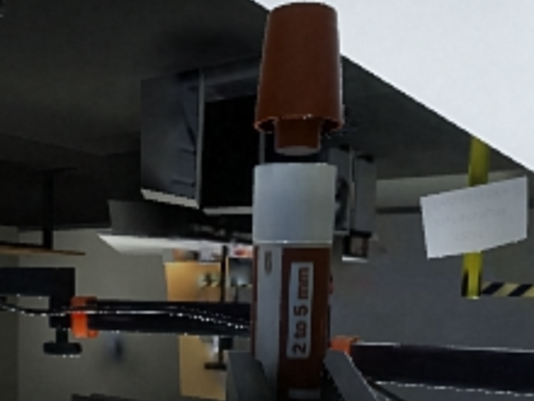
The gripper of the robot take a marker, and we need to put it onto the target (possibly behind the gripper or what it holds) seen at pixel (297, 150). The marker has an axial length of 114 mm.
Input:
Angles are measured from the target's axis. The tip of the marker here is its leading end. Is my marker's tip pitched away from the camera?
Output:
No.

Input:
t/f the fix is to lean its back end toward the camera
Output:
true
